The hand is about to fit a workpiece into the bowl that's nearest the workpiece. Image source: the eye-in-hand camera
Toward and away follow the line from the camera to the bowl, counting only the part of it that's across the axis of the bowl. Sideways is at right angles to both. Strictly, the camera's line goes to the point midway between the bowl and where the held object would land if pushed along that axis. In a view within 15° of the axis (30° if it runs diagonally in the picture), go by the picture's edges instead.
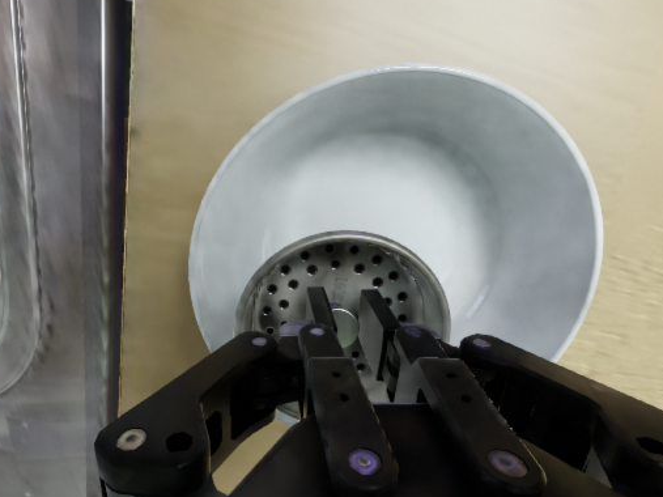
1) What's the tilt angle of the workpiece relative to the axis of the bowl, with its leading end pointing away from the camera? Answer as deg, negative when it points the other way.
-1
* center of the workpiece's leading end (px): x=334, y=313
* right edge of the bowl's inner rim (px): x=597, y=221
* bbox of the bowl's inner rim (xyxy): [196, 71, 596, 442]
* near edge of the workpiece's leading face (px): x=309, y=243
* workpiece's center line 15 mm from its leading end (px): x=338, y=329
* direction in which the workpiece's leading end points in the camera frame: [0.04, -0.37, 0.93]
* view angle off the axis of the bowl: 23 degrees
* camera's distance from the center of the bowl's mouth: 18.8 cm
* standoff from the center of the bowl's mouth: 13.3 mm
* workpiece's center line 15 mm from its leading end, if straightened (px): x=336, y=328
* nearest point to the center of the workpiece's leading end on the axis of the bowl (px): x=391, y=299
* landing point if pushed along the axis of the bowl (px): x=332, y=301
